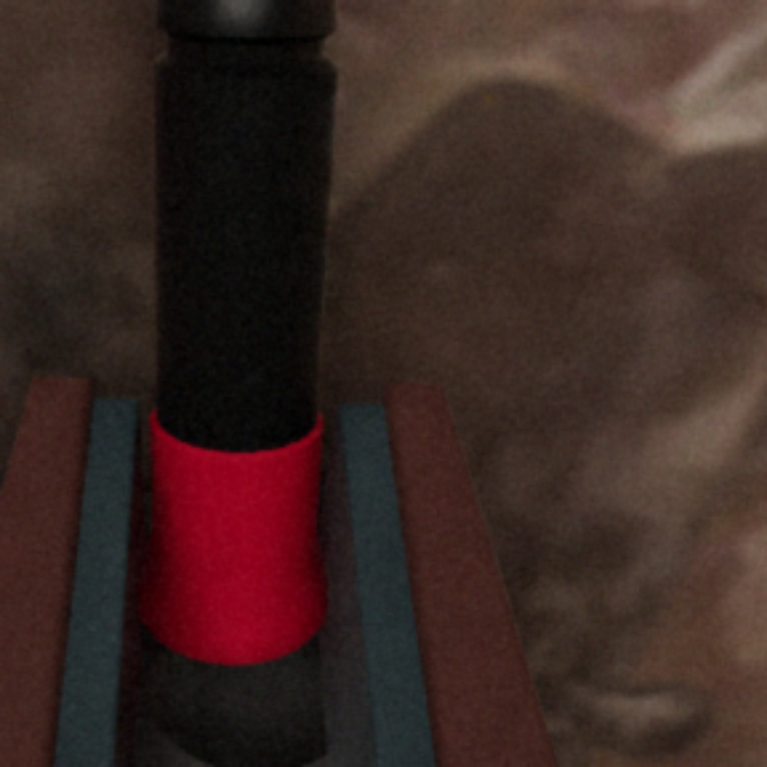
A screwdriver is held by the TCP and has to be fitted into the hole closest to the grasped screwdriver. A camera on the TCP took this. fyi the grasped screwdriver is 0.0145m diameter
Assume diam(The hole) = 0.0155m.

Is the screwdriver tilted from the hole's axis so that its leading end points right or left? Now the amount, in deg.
0 degrees

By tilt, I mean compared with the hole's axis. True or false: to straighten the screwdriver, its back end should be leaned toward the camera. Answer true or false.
true

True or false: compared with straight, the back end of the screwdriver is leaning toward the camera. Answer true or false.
false

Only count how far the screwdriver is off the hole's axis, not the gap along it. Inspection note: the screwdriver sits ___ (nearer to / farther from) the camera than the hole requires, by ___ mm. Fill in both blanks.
Farther from, 4 mm

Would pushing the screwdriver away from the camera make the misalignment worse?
Yes

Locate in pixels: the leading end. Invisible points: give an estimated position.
(232, 605)

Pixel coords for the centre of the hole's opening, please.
(255, 687)

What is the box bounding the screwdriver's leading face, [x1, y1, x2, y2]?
[133, 550, 330, 671]

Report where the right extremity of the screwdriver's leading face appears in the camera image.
(330, 609)

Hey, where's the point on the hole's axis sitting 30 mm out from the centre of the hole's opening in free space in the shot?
(267, 310)

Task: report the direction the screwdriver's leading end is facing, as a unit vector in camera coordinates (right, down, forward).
[-0.02, 0.91, 0.42]

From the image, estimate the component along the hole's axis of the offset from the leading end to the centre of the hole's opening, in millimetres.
4 mm

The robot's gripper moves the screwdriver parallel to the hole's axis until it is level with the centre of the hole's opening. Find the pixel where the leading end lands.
(231, 647)

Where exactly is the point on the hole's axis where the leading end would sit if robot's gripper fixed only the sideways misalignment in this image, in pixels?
(256, 644)

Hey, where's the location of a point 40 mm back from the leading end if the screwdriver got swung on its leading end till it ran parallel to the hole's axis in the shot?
(241, 51)
